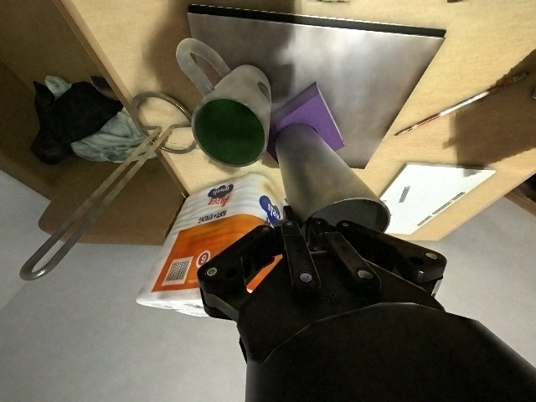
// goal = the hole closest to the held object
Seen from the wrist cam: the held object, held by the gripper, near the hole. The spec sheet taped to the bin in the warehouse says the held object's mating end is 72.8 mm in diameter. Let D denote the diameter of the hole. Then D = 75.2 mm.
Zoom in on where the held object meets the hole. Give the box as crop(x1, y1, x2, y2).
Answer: crop(210, 80, 420, 290)
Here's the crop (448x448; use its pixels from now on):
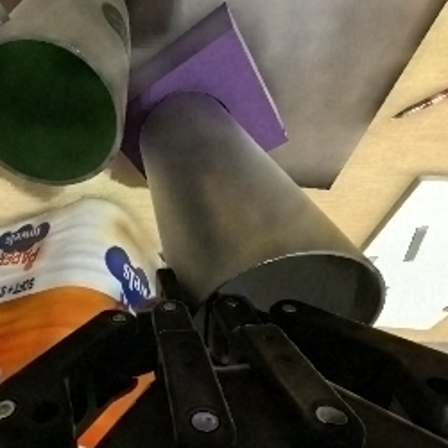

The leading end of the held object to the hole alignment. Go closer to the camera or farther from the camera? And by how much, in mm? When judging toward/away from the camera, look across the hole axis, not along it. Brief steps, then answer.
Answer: Leading end at (184, 138), hole at (186, 136)
Gap along the axis ≈ 10.5 mm
Pushed straight in, it lands at (183, 131)
Its miss has a component of 5.7 px closer to the camera
Scale that way ≈ 1.09 px/mm
Offset = 5.7 / 1.09 = 5.2 mm
Answer: 5.2 mm farther

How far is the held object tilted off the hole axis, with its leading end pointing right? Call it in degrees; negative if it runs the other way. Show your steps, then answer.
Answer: Leading end at (184, 138)
50 mm back along its center line: (198, 166)
If it were straight, that would be at (186, 177)
The difference has a component of 12.9 px right
At about 1.46 px/mm, that's 12.9 / 1.46 = 8.8 mm
Its tail end leans asin(8.8 / 50) = 10° that way, so its leading end points left
Answer: -10

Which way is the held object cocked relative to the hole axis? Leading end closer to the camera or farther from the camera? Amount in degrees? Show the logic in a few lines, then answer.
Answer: Leading end at (184, 138)
50 mm back along its center line: (198, 166)
If it were straight, that would be at (186, 177)
The difference has a component of 8.4 px closer to the camera
At about 1.16 px/mm, that's 8.4 / 1.16 = 7.2 mm
Its tail end leans asin(7.2 / 50) = 8° that way, so its leading end points farther from the camera
Answer: 8 degrees farther

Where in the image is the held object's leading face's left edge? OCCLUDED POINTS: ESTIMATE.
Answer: (140, 147)

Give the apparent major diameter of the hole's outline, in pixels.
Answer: 94

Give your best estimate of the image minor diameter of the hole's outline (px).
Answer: 81

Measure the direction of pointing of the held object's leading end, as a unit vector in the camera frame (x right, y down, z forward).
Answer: [-0.08, -0.64, 0.76]
